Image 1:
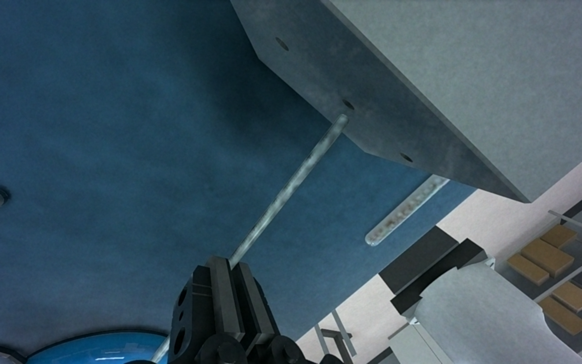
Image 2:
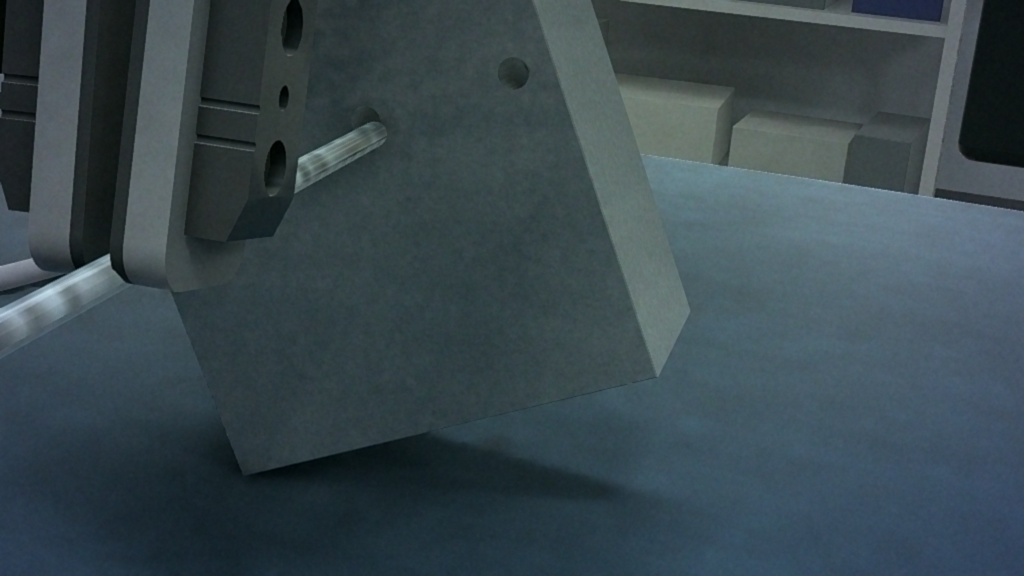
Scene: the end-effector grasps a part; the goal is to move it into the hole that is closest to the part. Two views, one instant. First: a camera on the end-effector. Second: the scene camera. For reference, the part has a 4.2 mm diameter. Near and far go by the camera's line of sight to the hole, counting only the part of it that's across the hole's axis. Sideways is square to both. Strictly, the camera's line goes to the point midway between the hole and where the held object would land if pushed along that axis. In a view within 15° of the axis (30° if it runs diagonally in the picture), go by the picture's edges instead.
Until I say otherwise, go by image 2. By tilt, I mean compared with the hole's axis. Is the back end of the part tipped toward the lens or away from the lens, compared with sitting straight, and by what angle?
Toward the lens, 2°

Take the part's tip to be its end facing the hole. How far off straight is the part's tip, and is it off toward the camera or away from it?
2°, away from the camera

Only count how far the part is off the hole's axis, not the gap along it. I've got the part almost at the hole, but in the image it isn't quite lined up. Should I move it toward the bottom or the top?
top

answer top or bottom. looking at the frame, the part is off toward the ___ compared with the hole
bottom

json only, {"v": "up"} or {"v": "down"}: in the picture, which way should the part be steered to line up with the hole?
{"v": "up"}

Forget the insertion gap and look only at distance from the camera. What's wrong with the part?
Too close to the camera.

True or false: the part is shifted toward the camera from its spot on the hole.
True

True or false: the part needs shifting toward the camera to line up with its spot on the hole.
False
